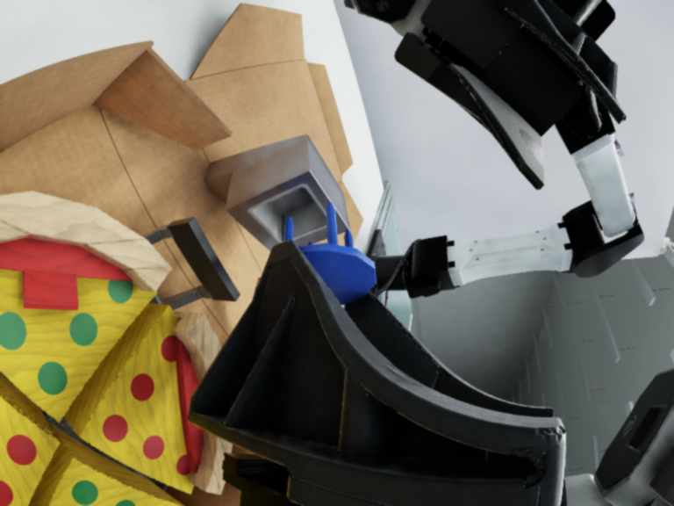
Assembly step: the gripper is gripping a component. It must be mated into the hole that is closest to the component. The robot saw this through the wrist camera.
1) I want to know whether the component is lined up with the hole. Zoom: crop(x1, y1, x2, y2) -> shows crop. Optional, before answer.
crop(210, 110, 420, 320)
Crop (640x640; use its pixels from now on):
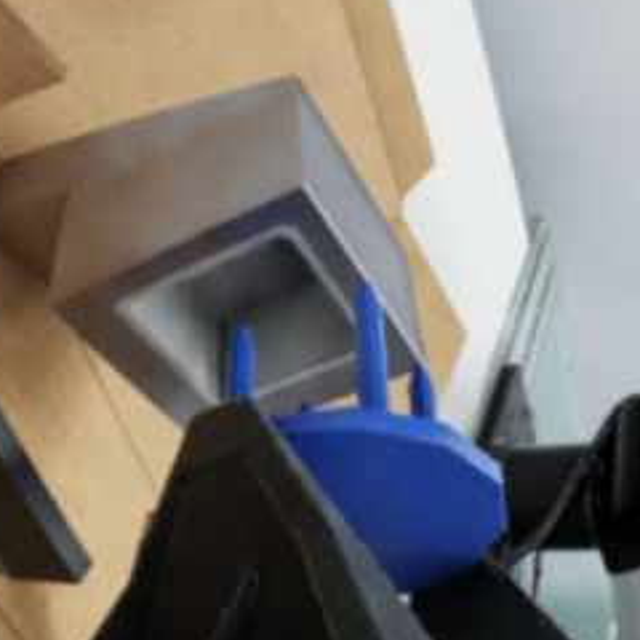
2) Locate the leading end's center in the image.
(333, 349)
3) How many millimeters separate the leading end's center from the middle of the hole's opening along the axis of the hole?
5 mm
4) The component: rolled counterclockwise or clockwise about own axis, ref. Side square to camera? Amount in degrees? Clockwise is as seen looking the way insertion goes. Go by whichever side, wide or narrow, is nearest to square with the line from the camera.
Counterclockwise, 25°
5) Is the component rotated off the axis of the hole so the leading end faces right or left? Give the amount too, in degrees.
Right, 3°
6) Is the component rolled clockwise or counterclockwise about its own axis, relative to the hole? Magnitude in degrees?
0°
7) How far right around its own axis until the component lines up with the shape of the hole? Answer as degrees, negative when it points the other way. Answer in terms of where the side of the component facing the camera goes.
0
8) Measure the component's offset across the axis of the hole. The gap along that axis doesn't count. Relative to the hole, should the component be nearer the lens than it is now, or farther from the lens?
Nearer
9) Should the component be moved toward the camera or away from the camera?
toward the camera
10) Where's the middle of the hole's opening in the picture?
(250, 326)
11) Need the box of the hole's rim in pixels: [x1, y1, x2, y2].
[123, 232, 369, 404]
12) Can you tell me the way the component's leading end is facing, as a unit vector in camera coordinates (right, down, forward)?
[-0.06, -0.81, 0.59]
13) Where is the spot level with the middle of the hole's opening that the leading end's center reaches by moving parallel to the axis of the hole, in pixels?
(330, 328)
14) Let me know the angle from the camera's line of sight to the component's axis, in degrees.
48°
